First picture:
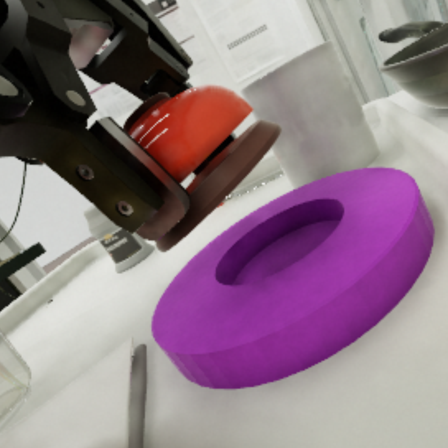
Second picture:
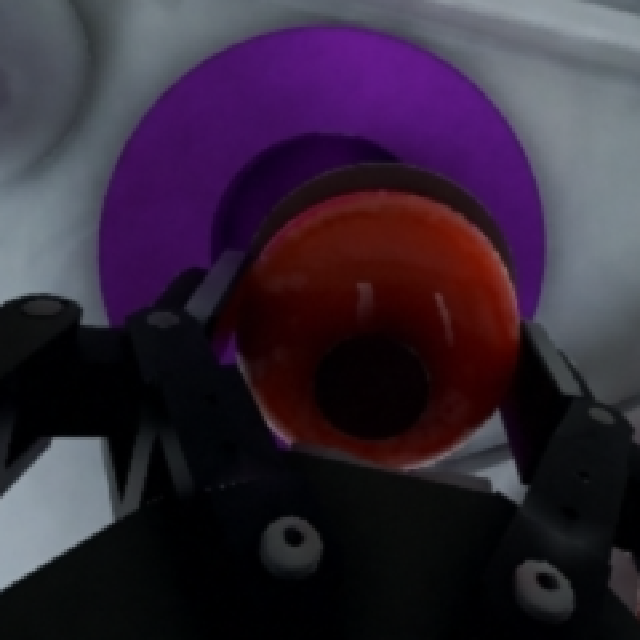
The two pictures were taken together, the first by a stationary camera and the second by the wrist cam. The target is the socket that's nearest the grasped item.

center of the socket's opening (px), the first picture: (278, 237)
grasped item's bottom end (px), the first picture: (223, 189)
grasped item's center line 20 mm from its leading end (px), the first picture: (187, 155)
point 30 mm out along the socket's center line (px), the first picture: (248, 187)
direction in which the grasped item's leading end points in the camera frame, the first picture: [0.69, 0.68, 0.25]
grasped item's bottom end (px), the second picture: (381, 292)
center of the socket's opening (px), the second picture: (325, 245)
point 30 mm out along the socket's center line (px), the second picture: (313, 259)
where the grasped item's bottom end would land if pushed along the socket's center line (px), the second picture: (384, 269)
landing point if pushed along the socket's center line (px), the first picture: (266, 259)
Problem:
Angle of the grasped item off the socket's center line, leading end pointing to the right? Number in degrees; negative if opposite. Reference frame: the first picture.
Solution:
+16
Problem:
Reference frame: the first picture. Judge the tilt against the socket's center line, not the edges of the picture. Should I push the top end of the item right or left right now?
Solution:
Right
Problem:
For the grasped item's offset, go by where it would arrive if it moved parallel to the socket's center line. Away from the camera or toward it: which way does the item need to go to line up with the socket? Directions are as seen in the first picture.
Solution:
away
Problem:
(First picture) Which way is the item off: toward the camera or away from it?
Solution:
Toward the camera, 18 mm.
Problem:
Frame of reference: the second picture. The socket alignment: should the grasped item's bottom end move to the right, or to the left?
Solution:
left
